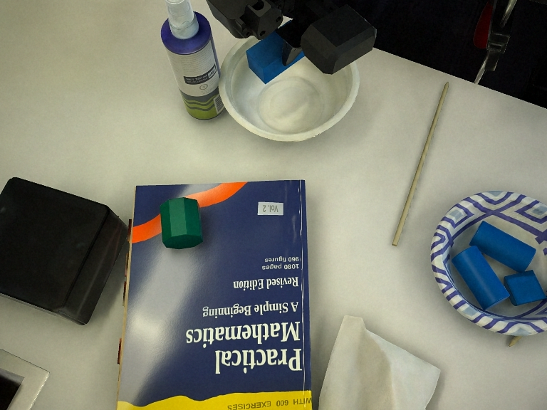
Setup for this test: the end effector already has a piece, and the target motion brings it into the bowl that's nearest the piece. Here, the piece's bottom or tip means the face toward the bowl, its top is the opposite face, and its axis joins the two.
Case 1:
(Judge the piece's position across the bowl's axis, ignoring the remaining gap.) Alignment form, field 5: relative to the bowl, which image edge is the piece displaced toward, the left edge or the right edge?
Left edge
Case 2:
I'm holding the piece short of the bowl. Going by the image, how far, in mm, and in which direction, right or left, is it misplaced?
9 mm, left
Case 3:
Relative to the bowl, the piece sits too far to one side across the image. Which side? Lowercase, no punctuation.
left
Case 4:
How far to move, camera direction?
7 mm toward the camera.
